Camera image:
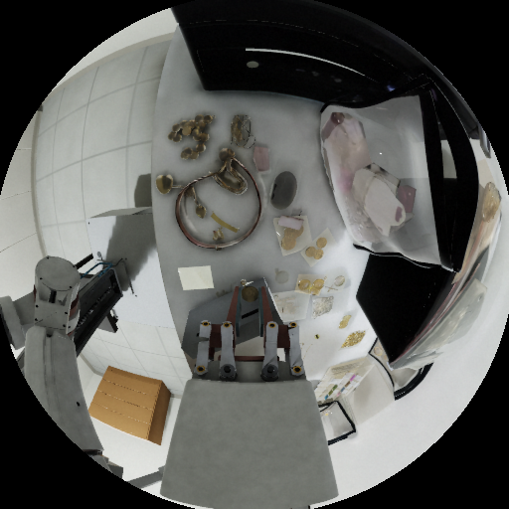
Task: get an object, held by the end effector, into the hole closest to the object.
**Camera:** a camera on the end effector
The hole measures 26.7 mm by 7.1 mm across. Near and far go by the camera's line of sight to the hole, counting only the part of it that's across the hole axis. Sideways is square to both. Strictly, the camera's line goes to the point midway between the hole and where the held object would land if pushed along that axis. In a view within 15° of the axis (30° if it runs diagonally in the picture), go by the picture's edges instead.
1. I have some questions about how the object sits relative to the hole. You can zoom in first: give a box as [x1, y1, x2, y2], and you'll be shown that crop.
[200, 250, 300, 350]
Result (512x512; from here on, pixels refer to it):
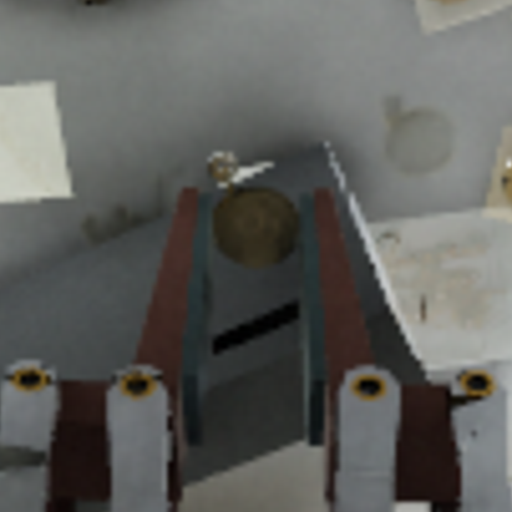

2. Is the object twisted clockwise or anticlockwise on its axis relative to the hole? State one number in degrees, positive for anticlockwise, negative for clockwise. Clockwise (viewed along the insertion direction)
-5

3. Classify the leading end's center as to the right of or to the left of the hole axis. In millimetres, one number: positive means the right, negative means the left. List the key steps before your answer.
Leading end at (275, 264), hole at (259, 326)
Gap along the axis ≈ 12.3 mm
Pushed straight in, it lands at (296, 299)
Its miss has a component of 45.2 px to the right
Scale that way ≈ 4.1 px/mm
Offset = 45.2 / 4.1 = 11.0 mm
Answer: 11.0

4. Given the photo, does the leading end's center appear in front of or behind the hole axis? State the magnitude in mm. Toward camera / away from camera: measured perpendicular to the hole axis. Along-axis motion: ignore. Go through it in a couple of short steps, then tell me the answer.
Leading end at (275, 264), hole at (259, 326)
Gap along the axis ≈ 12.3 mm
Pushed straight in, it lands at (296, 299)
Its miss has a component of 3.9 px away from the viewer
Scale that way ≈ 2.52 px/mm
Offset = 3.9 / 2.52 = 1.5 mm
Answer: Behind, 1.5 mm

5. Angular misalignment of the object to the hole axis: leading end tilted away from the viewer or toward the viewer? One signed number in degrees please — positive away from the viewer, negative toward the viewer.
-7

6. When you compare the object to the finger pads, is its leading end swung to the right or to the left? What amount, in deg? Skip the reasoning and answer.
Right, 25°

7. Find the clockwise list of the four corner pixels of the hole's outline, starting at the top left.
(209, 338), (307, 295), (312, 313), (212, 356)

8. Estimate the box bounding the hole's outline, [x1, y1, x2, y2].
[209, 295, 312, 356]

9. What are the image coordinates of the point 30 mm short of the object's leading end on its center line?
(219, 161)

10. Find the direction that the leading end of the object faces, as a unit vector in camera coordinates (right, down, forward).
[0.42, 0.87, 0.26]

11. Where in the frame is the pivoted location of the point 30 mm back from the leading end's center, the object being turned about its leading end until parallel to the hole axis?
(218, 169)
